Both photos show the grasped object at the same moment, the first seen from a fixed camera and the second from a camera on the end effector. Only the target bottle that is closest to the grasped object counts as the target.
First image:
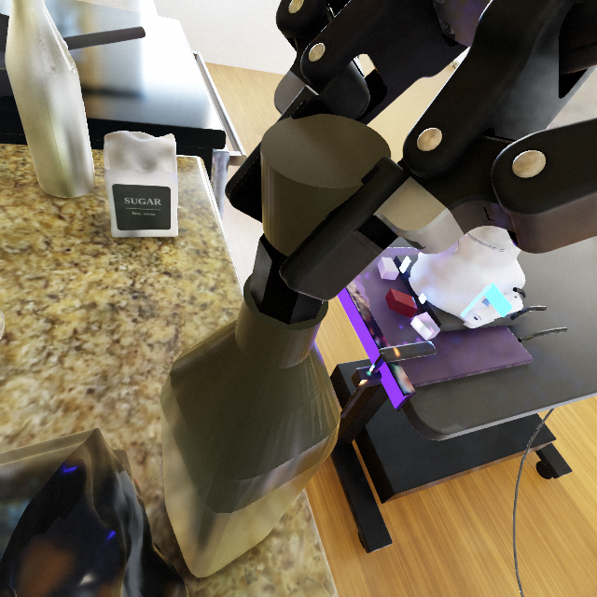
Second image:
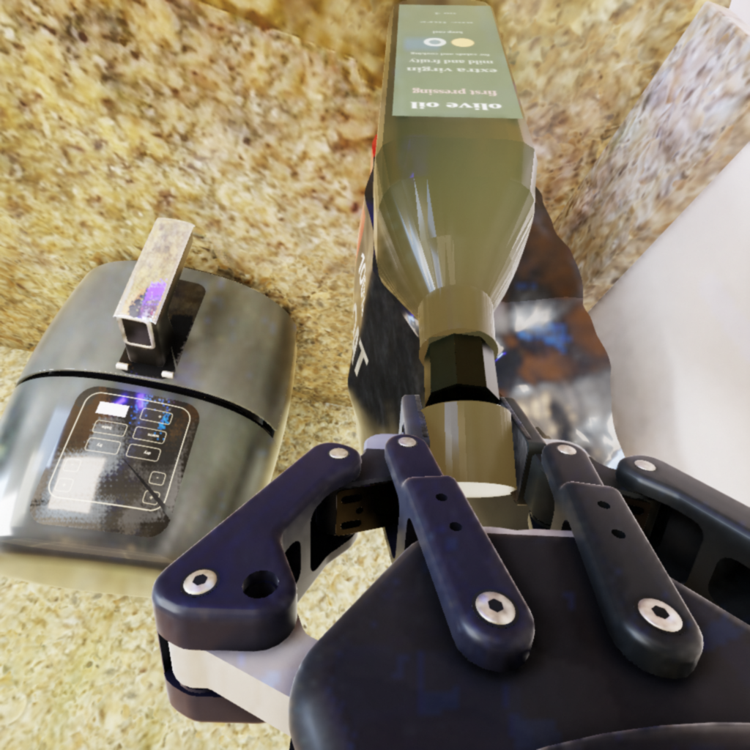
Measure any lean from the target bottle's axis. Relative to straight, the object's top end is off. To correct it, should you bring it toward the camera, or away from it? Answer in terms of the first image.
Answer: away
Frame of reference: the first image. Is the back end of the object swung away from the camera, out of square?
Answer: No
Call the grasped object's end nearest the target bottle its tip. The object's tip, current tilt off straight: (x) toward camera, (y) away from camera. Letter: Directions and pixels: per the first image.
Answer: y
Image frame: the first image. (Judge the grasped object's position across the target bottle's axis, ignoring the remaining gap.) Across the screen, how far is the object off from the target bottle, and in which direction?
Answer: 2.0 mm to the right
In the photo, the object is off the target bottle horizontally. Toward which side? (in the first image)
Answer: The right side
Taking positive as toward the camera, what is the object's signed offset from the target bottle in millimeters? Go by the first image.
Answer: -2.8 mm
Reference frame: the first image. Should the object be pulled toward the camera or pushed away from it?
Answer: pulled
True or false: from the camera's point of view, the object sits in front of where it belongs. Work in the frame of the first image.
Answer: False
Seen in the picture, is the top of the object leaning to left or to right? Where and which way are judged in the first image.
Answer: left
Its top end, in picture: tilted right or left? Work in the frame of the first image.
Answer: left
